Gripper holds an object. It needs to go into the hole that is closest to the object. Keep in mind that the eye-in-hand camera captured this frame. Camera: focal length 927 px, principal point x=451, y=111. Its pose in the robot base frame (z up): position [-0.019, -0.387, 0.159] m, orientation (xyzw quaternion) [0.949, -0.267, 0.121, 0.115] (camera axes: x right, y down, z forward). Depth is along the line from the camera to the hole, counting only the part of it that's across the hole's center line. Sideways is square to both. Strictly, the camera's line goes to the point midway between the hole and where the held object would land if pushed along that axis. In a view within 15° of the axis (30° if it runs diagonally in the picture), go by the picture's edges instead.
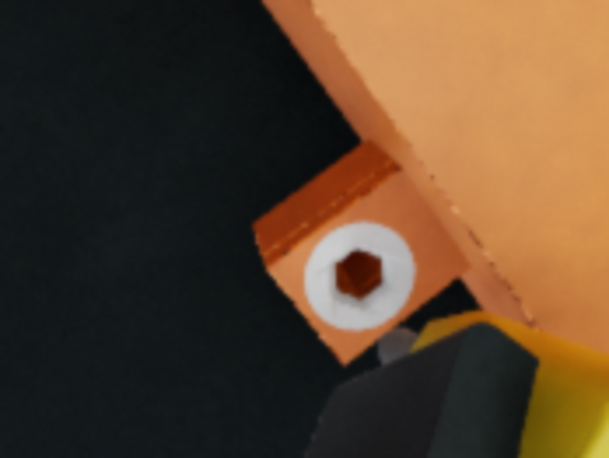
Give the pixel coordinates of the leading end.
x=386, y=342

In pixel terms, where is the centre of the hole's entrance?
x=360, y=276

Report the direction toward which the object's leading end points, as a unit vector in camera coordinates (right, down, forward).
[-0.40, 0.04, 0.91]

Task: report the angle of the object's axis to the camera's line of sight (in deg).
22.7°

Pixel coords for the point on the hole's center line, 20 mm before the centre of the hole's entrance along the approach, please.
x=395, y=333

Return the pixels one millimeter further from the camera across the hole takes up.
7.0

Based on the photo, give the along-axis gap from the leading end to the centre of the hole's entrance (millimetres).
11 mm

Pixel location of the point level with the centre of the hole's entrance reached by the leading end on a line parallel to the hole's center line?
x=368, y=310

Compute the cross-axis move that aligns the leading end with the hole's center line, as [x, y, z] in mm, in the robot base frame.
[1.5, 4.7, 0.0]

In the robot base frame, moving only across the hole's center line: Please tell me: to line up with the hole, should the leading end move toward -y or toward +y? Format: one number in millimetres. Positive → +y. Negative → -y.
5

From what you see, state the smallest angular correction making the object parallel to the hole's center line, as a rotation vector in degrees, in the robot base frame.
[6, -12, 0]

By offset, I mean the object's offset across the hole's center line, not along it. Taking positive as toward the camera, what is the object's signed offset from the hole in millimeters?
-5 mm

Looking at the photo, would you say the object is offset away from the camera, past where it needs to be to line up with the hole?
Yes

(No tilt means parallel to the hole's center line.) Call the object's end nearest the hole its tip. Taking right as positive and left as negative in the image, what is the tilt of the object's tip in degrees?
-11.6°

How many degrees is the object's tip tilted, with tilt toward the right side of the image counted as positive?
-11.6°

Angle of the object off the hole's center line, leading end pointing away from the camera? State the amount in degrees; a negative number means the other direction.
6.4

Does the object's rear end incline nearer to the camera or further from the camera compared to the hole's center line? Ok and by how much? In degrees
Nearer, 6.4°
